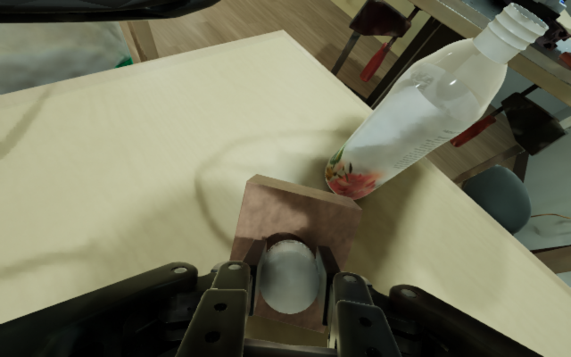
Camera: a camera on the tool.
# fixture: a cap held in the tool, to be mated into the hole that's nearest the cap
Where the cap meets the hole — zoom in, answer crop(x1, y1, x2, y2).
crop(230, 200, 340, 310)
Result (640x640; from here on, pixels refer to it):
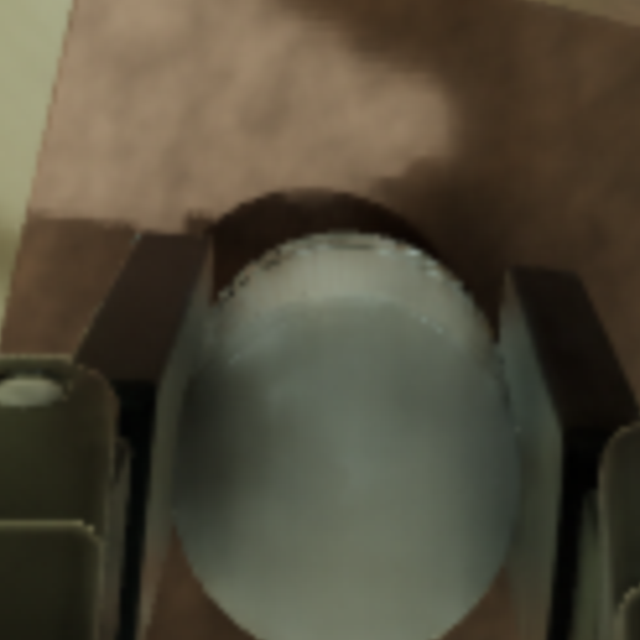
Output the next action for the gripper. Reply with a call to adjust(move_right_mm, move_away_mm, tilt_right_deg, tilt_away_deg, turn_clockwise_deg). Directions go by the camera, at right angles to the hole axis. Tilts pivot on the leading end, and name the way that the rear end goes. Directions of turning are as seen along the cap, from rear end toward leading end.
adjust(-4.0, -0.1, -1, 17, 0)
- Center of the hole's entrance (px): (313, 330)
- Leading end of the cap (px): (345, 397)
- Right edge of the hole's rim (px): (463, 347)
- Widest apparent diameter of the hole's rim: 300 px
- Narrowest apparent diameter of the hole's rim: 276 px
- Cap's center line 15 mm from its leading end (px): (345, 445)
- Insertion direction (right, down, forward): [0.06, -0.16, 0.99]
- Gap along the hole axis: 0.0120 m
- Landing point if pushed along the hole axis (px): (350, 335)
